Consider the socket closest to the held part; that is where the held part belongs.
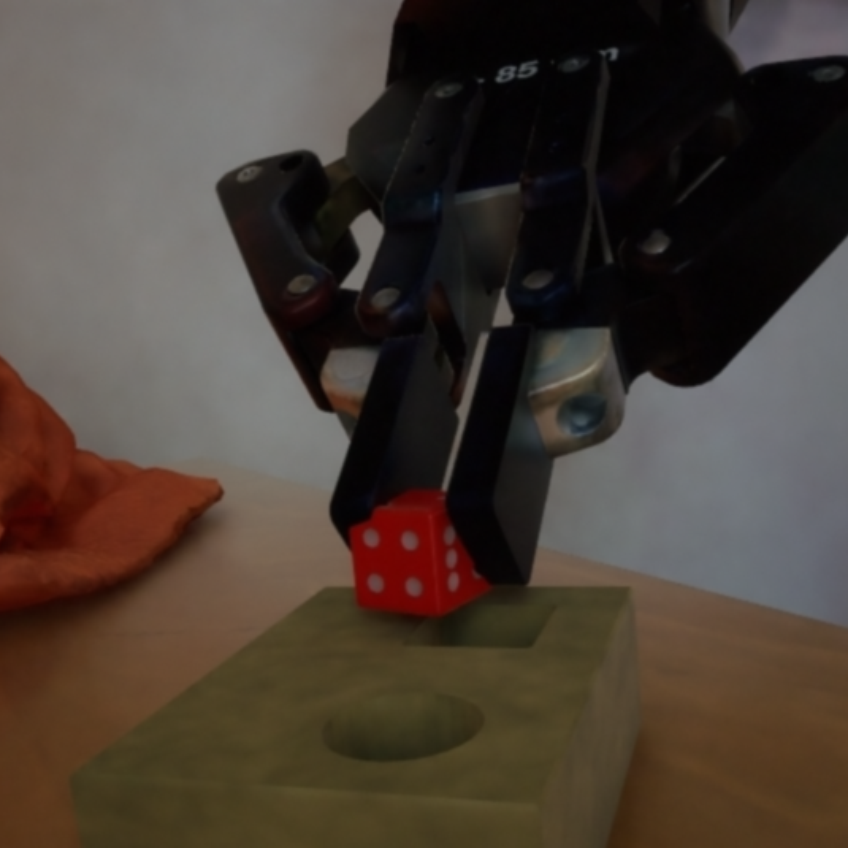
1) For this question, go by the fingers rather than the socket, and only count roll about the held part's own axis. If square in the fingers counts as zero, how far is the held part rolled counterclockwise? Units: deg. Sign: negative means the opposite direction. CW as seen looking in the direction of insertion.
-12
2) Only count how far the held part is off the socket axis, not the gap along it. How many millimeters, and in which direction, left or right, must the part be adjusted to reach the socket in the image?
8.0 mm, right
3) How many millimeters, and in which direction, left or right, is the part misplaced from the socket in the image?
8.0 mm, left
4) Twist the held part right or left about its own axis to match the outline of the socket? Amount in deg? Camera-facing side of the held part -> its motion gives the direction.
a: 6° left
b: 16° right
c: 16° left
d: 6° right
b
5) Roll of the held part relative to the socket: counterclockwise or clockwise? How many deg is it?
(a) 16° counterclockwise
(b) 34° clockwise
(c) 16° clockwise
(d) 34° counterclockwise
c
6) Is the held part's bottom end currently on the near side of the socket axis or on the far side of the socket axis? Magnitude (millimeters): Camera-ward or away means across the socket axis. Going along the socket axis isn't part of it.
5.4 mm to the far side
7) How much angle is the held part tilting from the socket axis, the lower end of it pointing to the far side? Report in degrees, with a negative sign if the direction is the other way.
-1
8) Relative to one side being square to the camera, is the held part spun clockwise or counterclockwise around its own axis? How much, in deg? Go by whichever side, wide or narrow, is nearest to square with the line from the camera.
35° clockwise
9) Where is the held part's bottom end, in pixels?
(425, 598)
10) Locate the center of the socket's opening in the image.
(481, 624)
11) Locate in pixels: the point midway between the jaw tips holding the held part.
(429, 552)
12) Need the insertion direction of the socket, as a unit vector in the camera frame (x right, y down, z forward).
[0.10, 0.98, 0.20]
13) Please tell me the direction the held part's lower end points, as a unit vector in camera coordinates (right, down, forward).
[0.09, 0.98, 0.19]
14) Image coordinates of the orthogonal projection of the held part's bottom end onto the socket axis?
(480, 604)
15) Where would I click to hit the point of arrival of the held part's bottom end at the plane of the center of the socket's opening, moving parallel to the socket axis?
(427, 618)
